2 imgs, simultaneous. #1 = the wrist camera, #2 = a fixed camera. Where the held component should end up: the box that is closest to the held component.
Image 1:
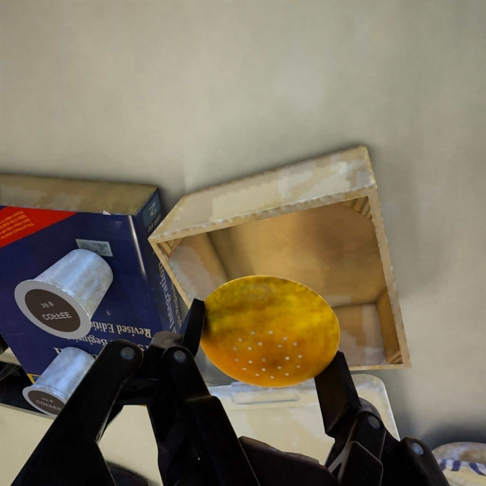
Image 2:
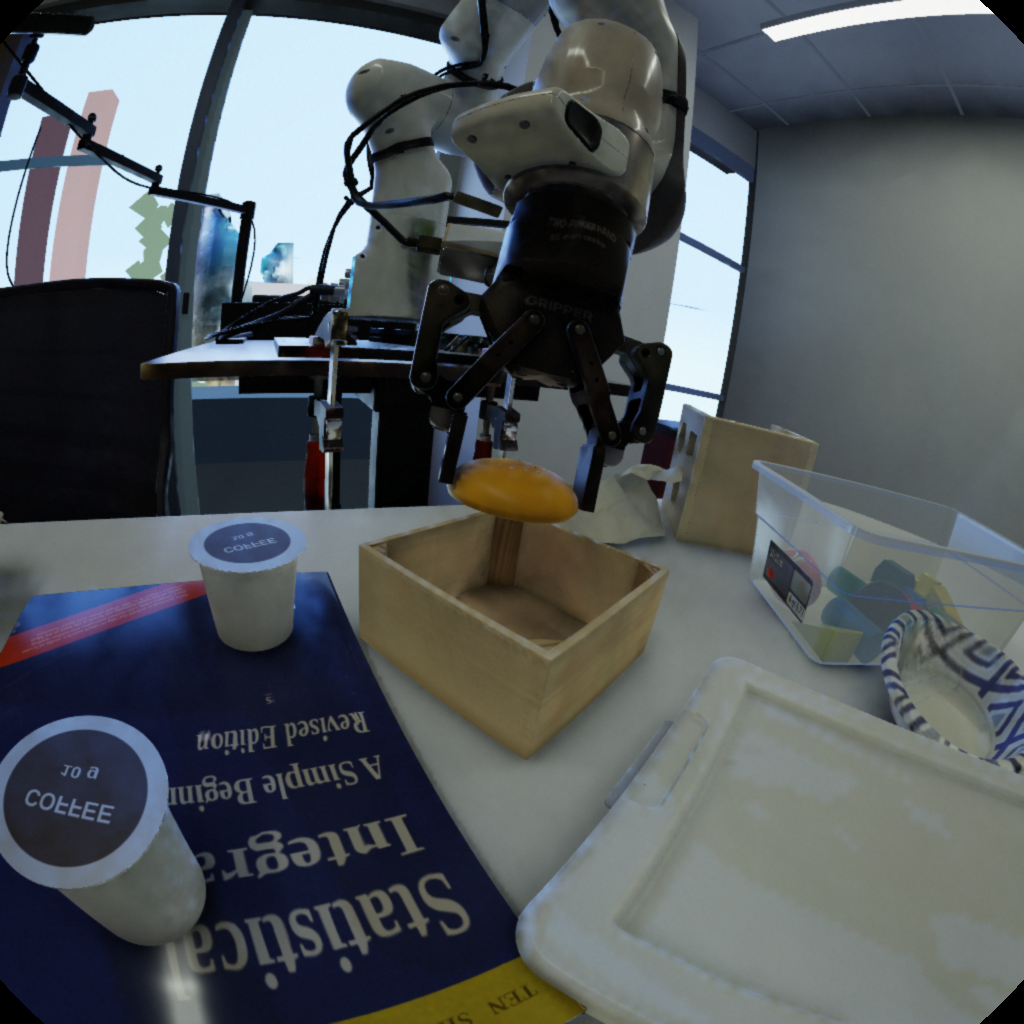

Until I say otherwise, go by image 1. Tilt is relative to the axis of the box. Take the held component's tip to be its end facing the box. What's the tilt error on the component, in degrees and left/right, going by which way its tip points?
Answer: 5° left

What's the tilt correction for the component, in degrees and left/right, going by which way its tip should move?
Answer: 5° right

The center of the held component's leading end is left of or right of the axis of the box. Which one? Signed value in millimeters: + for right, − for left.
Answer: -7

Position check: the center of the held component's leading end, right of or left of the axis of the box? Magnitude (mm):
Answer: Left, 7 mm

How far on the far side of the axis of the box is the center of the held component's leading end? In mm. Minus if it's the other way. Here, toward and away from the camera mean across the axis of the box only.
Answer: -12

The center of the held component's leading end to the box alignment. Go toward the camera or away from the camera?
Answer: Away
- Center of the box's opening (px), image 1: (283, 304)
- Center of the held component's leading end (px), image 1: (267, 327)
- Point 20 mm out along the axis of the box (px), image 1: (278, 329)
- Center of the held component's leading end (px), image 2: (511, 501)
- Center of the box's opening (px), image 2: (523, 559)
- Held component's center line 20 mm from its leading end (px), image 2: (518, 467)
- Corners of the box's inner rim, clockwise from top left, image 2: (368, 546), (507, 507), (661, 568), (550, 653)
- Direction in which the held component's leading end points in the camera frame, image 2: [-0.20, 0.94, 0.28]
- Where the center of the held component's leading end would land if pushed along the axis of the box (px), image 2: (504, 551)
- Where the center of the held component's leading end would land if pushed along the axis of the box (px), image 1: (275, 288)

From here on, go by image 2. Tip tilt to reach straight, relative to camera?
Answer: 3° away from the camera.

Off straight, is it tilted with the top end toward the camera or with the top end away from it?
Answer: Top away

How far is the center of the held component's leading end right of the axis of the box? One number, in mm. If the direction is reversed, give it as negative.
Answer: -11

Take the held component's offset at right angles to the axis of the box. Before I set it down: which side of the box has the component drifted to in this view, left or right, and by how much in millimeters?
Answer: Left, 11 millimeters
